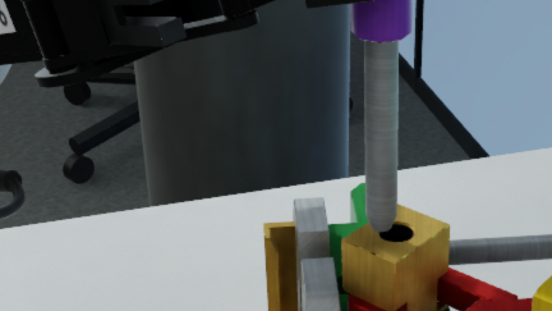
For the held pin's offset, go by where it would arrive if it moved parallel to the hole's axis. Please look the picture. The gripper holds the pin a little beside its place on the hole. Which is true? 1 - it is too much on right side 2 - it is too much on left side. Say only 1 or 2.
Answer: 2
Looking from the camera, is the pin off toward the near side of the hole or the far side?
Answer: Near side
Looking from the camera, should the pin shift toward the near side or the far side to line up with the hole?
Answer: Far side
